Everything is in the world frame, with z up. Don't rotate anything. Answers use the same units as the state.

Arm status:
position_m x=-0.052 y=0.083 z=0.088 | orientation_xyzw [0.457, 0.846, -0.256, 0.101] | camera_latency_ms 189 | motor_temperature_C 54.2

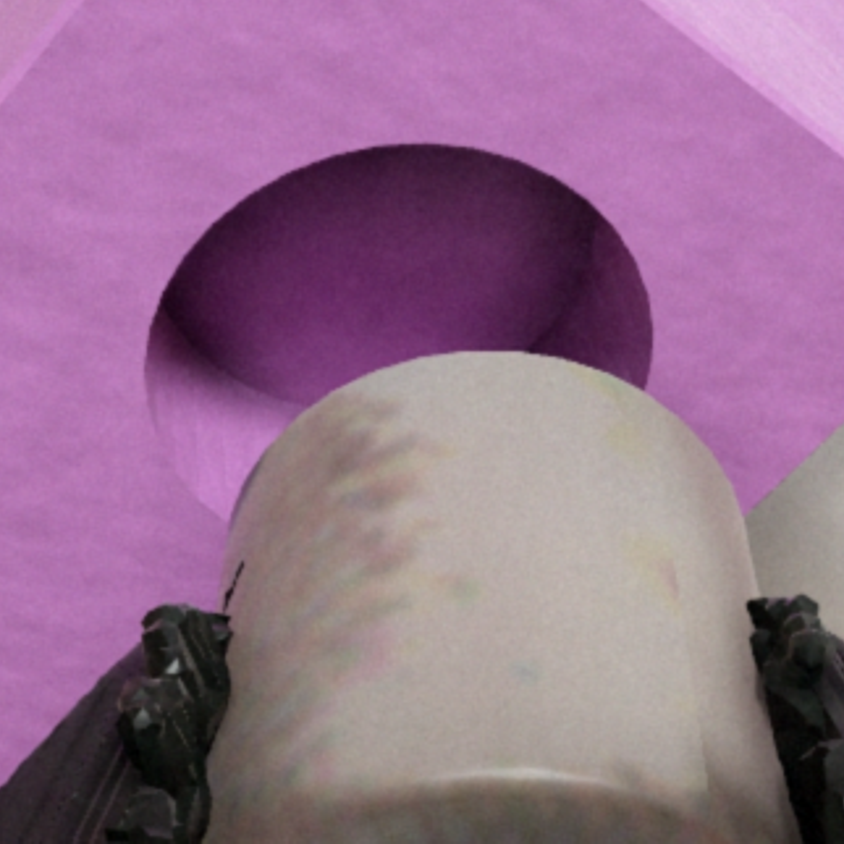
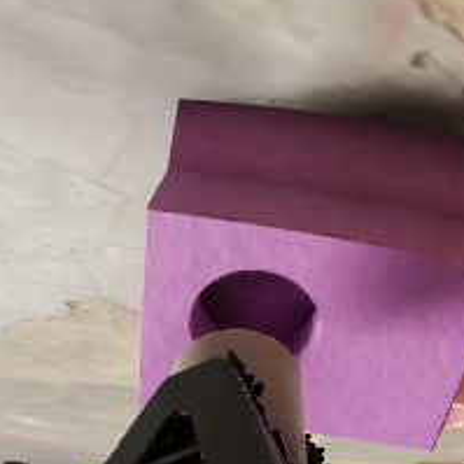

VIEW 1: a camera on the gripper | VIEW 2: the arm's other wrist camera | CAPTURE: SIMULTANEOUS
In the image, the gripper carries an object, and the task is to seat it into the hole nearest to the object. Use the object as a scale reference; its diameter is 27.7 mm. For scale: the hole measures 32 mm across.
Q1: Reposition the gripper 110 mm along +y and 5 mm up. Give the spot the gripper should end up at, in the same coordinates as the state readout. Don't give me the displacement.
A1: x=-0.052 y=0.193 z=0.093
